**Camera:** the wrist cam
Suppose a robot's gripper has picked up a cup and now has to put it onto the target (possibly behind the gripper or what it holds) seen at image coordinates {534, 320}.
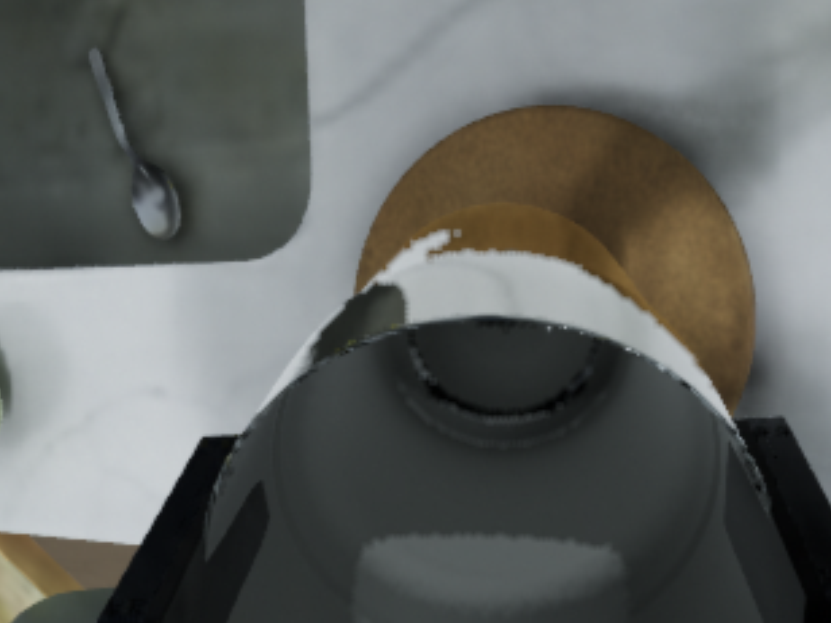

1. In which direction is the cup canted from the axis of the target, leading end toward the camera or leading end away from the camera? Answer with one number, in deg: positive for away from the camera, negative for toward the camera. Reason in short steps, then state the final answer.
Leading end at [504, 325]
50 mm back along its center line: [499, 420]
If it were straight, that would be at [391, 335]
The difference has a component of 86.2 px toward the camera
At about 5.46 px/mm, that's 86.2 / 5.46 = 15.8 mm
Its rear end leans asin(15.8 / 50) = 18° that way, so its leading end points away from the camera
Answer: 18

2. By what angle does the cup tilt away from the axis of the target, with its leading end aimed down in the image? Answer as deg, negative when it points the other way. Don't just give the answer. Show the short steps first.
Leading end at [504, 325]
50 mm back along its center line: [499, 420]
If it were straight, that would be at [391, 335]
The difference has a component of 94.2 px down in the image
At about 6.03 px/mm, that's 94.2 / 6.03 = 15.6 mm
Its rear end leans asin(15.6 / 50) = 18° that way, so its leading end points up in the image
Answer: -18

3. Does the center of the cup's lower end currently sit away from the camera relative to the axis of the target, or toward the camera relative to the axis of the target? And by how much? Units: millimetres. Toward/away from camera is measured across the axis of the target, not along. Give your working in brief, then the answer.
Leading end at [504, 325], target at [534, 320]
Gap along the axis ≈ 18.6 mm
Pushed straight on, it lands at [533, 322]
Its miss has a component of 0.8 px away from the camera
Scale that way ≈ 4.0 px/mm
Offset = 0.8 / 4.0 = 0.2 mm
Answer: away, 0.2 mm
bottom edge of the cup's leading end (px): [514, 424]
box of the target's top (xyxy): [350, 106, 750, 528]
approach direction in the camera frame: [0.35, -0.08, 0.93]
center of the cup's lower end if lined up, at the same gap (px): [505, 323]
